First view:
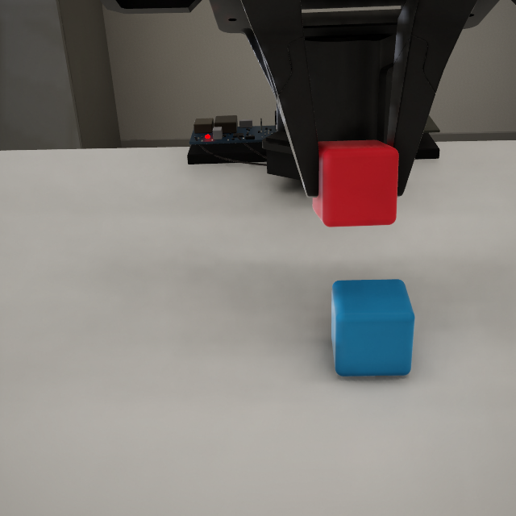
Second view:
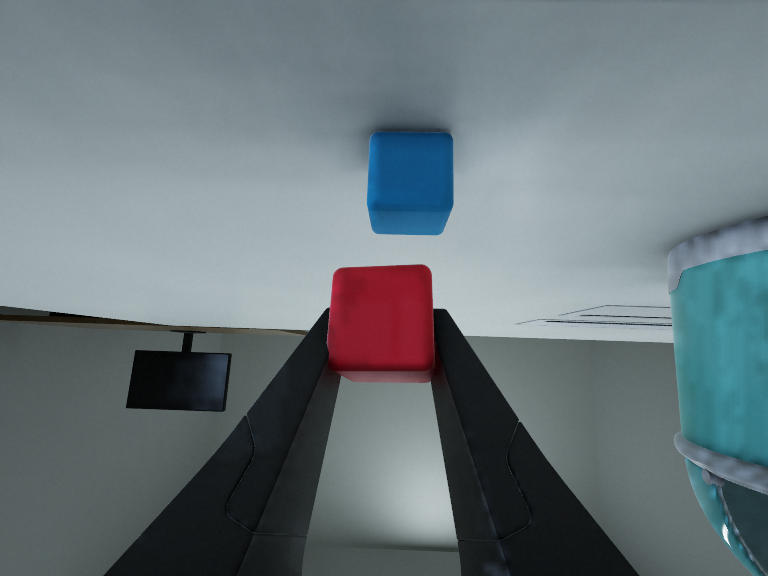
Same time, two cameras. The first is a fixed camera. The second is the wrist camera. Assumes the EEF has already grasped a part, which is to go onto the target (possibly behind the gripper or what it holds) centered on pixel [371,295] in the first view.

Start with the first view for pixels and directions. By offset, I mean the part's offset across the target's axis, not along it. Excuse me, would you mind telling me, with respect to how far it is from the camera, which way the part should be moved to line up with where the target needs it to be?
Nearer the camera
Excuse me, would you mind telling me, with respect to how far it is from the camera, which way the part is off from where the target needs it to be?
Too far from the camera
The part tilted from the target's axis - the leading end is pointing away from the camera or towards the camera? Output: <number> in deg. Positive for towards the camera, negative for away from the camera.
12
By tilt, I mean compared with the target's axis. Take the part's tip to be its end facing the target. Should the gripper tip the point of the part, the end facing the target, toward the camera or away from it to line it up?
Away from it
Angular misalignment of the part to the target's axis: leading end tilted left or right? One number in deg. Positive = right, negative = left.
0
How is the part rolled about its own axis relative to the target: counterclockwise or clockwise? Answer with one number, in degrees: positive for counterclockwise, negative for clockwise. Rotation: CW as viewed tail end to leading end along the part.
7
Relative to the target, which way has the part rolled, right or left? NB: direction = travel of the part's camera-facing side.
Right
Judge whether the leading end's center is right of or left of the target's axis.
Left
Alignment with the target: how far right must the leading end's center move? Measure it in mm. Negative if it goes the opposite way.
7.5
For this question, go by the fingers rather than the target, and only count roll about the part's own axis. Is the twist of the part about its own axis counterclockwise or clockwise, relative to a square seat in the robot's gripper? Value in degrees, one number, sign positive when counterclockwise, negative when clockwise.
7
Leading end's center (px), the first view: (352, 219)
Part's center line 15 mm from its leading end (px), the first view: (353, 176)
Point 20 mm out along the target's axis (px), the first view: (374, 243)
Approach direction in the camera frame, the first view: [0.04, 0.89, 0.46]
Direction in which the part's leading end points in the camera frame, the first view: [0.02, 0.96, 0.28]
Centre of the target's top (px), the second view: (408, 224)
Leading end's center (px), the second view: (387, 282)
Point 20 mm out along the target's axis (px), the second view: (407, 282)
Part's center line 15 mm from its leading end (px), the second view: (386, 334)
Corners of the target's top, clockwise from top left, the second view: (367, 208), (452, 209), (441, 237), (373, 235)
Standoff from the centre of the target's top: 22.9 mm
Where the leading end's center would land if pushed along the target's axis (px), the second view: (389, 206)
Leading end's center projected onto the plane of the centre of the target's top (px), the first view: (351, 276)
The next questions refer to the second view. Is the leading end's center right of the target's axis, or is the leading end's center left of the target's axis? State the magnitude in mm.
6.0 mm left
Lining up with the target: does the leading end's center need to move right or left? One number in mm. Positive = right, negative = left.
6.0
